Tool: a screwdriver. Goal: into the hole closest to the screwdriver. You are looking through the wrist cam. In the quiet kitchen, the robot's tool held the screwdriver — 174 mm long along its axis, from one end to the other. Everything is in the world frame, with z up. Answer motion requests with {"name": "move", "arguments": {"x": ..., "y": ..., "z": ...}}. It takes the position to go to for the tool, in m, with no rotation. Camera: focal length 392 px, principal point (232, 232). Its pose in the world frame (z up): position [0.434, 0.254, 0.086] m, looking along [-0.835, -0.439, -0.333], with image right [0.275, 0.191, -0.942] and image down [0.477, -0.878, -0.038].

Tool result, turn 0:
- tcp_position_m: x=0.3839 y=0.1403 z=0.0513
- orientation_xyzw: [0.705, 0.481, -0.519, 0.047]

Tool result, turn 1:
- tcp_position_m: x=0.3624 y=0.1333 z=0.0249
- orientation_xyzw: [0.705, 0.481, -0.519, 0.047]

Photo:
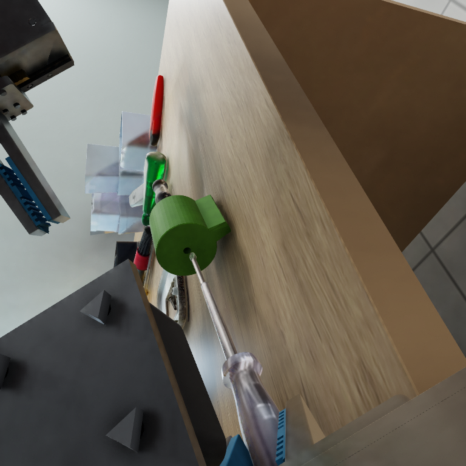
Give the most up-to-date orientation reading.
[0.705, 0.481, -0.519, 0.047]

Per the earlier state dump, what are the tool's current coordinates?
x=0.3624 y=0.1333 z=0.0249

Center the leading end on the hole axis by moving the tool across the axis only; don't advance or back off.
{"name": "move", "arguments": {"x": 0.3624, "y": 0.1289, "z": 0.0252}}

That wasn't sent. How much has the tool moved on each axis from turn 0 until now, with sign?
x=-0.0215 y=-0.0070 z=-0.0264

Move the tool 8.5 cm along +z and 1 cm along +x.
{"name": "move", "arguments": {"x": 0.3724, "y": 0.1333, "z": 0.1099}}
